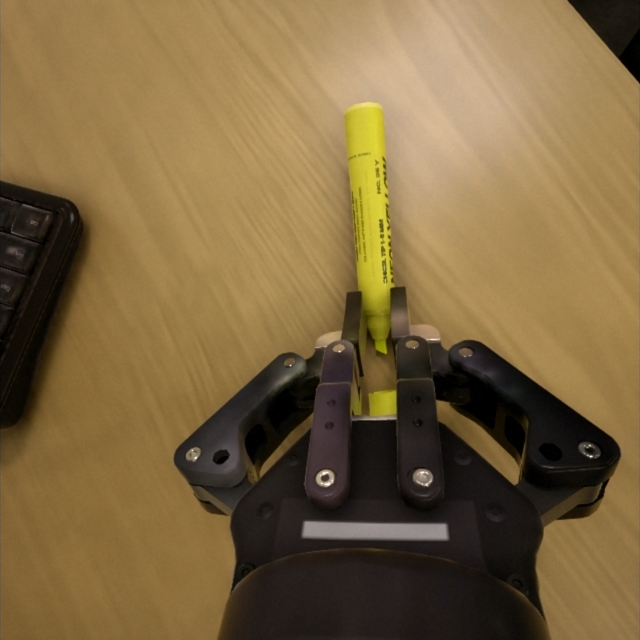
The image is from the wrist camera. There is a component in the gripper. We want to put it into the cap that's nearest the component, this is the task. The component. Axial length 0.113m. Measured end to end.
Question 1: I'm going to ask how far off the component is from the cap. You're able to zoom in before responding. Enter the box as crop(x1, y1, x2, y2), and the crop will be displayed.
crop(350, 280, 490, 420)
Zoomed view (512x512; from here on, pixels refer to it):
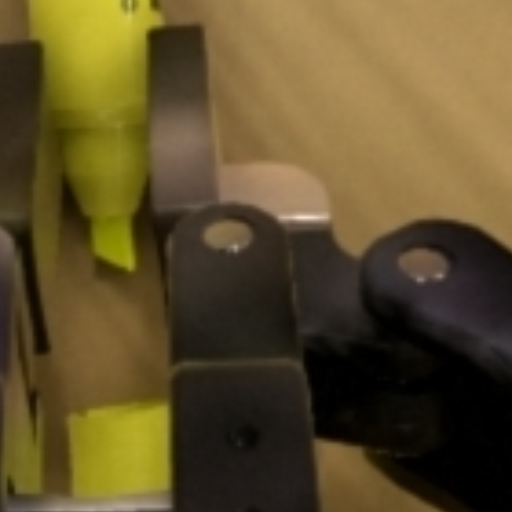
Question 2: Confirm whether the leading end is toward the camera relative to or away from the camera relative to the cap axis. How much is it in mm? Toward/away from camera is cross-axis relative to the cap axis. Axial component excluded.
Unclear from this view: somewhere between 1.0 mm toward and 25.0 mm away. A closer look or another angle would help.
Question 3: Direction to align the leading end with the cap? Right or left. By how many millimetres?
left, 2.4 mm
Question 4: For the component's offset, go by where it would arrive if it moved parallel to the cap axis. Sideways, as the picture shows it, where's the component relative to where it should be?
Too far right
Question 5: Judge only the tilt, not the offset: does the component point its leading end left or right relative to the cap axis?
left
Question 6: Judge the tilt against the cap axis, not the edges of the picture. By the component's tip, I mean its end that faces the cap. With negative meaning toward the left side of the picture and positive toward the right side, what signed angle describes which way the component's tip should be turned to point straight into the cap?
+5°
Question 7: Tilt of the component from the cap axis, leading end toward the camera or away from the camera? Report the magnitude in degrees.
away, 12 deg
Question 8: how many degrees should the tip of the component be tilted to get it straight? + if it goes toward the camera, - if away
+12°
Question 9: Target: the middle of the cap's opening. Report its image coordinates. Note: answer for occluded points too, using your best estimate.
[125, 408]
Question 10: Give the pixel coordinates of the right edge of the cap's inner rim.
[176, 401]
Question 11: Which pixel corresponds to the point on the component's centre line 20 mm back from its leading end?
[110, 118]
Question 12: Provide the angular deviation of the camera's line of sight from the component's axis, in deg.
79 deg
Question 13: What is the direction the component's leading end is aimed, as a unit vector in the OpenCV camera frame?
[0.09, 0.99, 0.11]
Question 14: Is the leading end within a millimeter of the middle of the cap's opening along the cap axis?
no
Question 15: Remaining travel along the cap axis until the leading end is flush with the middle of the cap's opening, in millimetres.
17.6 mm
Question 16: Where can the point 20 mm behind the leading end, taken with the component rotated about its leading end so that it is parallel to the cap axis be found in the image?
[97, 120]
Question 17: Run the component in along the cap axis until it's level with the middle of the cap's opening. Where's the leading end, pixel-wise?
[143, 403]
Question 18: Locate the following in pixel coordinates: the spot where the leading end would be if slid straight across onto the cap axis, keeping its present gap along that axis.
[103, 271]
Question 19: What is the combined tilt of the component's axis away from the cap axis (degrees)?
13 deg
